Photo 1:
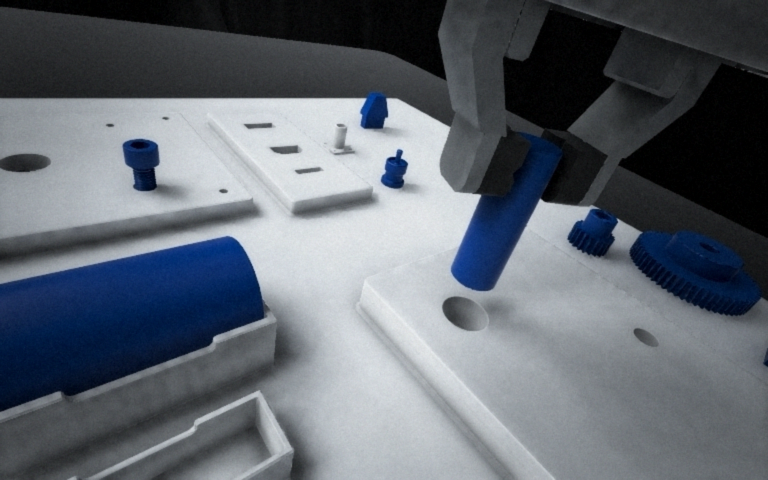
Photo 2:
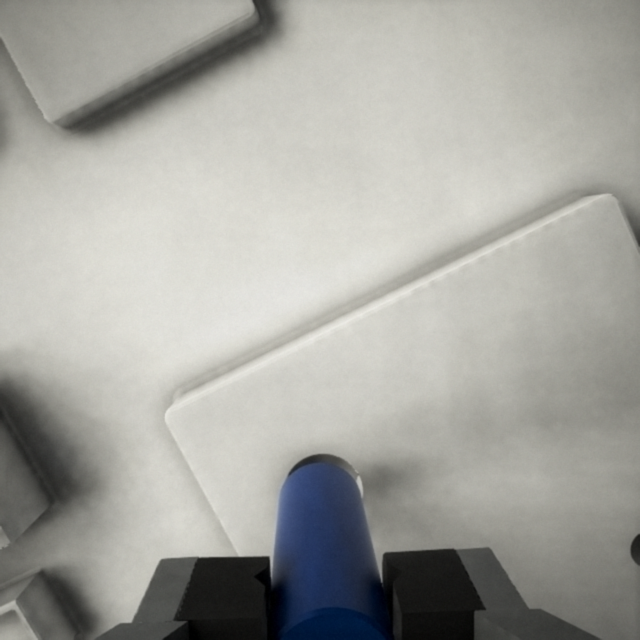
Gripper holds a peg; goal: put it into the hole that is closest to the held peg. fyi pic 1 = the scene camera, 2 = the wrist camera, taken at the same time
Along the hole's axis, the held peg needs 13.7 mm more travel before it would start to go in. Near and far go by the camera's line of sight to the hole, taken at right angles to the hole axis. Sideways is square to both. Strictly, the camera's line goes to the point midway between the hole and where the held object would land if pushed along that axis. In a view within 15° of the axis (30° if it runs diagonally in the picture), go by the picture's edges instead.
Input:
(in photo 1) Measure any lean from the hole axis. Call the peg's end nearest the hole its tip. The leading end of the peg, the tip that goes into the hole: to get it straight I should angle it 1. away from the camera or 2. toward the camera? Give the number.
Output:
1

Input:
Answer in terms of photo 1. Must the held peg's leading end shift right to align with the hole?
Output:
yes

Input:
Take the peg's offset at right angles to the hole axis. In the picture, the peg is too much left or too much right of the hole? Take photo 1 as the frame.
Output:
Too much left

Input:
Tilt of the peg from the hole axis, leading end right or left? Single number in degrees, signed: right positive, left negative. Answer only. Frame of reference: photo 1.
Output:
-1

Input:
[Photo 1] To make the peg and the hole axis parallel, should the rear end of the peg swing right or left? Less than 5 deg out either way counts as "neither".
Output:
neither

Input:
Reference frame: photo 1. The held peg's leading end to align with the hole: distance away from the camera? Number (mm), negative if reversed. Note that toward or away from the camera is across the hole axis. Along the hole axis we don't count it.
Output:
-2.7

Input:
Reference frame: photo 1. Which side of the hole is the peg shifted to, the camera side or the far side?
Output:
The far side, 2.7 mm.
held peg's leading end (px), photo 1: (472, 276)
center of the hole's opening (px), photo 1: (465, 312)
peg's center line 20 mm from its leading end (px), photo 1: (495, 228)
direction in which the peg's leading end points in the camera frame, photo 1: [-0.24, 0.81, 0.53]
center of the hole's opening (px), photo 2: (323, 491)
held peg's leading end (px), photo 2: (320, 501)
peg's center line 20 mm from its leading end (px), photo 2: (323, 552)
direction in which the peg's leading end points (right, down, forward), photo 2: [-0.03, -0.12, 0.99]
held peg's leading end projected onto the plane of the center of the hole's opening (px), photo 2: (320, 474)
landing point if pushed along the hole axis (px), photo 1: (460, 305)

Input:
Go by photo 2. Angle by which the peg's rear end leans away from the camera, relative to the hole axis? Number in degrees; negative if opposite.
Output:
-1
